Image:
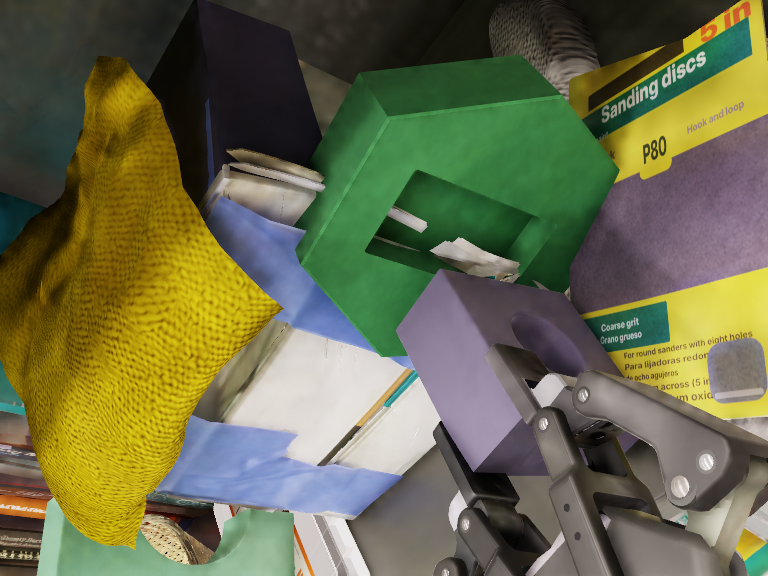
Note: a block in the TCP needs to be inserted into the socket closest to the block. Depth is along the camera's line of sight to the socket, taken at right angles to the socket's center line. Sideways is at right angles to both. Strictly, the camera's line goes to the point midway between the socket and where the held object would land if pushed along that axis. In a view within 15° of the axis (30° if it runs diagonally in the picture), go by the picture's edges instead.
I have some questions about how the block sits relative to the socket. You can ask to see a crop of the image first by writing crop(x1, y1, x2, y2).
crop(280, 140, 680, 540)
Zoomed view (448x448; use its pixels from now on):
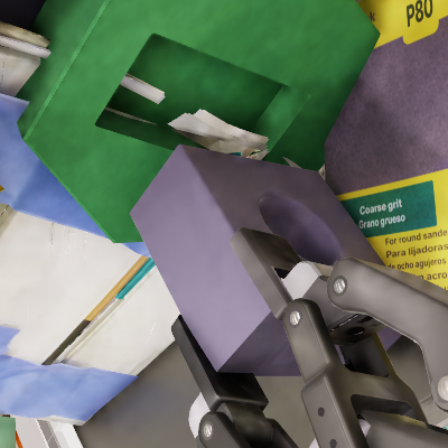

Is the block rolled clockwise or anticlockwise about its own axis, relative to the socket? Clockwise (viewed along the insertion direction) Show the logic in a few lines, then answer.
Across its leading end, its midline runs from [201, 224] to [253, 157]
Matched to the socket, that would run from [200, 224] to [254, 157]
So it's rolled about 2° anticlockwise
So: anticlockwise

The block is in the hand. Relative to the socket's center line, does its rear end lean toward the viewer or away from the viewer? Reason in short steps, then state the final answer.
If it were straight, the block would be seen about 47° from end-on
It's seen about 55° from end-on
Its rear end leans 55 - 47 = 8° away from the viewer, so its leading end points toward the viewer
So: away

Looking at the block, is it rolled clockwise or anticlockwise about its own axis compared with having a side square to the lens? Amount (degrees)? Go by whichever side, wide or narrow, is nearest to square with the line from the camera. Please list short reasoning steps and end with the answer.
Across its leading end, its midline runs from [201, 224] to [253, 157]
Square to the camera, that would run from [186, 216] to [267, 166]
So it's rolled about 33° anticlockwise
So: anticlockwise, 33 deg

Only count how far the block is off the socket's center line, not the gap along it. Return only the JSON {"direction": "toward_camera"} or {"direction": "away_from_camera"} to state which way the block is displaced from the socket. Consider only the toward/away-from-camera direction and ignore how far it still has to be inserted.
{"direction": "away_from_camera"}

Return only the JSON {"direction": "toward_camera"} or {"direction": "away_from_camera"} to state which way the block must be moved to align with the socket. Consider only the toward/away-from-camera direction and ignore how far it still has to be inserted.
{"direction": "toward_camera"}

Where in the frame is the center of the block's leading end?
[226, 191]

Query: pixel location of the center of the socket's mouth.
[206, 109]

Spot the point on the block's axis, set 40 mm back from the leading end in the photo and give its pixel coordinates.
[274, 269]

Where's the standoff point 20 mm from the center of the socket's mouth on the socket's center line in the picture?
[226, 140]

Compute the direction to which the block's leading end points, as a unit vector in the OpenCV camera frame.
[-0.36, -0.68, 0.64]

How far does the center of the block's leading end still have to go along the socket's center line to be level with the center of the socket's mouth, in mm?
18.0 mm

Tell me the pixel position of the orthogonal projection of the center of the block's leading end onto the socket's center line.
[224, 137]

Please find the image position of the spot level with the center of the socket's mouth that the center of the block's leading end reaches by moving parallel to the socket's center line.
[209, 163]
